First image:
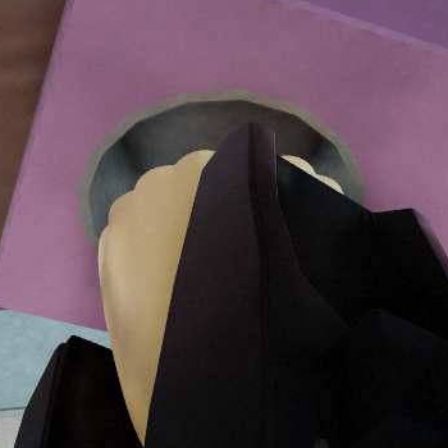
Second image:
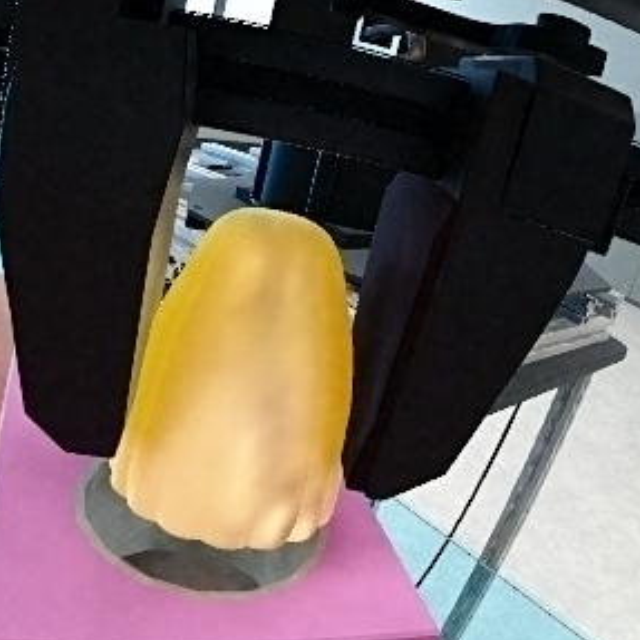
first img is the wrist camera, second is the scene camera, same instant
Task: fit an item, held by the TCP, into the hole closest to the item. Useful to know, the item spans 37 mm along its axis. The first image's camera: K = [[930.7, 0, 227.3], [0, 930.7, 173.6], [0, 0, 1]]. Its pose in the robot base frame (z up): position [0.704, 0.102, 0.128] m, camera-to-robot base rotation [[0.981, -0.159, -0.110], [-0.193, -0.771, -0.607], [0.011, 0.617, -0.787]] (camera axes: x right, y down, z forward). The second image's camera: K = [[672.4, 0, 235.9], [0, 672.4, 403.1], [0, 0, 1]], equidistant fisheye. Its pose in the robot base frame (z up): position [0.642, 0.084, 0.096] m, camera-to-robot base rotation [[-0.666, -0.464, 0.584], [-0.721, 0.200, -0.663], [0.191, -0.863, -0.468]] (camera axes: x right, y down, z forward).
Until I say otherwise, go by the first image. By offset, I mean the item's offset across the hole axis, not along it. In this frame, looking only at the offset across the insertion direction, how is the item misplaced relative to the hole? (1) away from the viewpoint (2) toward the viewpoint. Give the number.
1
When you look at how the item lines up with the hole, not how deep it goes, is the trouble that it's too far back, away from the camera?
Yes
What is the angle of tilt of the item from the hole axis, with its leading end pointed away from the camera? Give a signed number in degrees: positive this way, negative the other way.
-2.8
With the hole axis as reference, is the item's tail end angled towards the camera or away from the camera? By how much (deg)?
2.8° away
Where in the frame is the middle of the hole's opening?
(222, 211)
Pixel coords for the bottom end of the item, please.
(228, 242)
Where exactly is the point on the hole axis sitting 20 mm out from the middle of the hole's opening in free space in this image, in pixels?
(223, 336)
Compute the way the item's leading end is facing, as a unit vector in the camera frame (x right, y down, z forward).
[-0.08, -0.65, 0.75]
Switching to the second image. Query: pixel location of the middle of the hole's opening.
(204, 506)
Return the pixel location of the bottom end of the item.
(222, 485)
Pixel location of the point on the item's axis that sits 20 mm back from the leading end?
(253, 347)
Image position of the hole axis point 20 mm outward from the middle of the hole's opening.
(232, 375)
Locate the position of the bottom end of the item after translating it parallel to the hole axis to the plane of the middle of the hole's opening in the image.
(219, 499)
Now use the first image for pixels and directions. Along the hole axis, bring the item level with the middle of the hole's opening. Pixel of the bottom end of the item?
(228, 229)
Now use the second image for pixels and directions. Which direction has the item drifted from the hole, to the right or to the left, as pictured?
It has drifted to the right.
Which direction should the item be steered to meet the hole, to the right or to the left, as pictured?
It should be steered to the left.
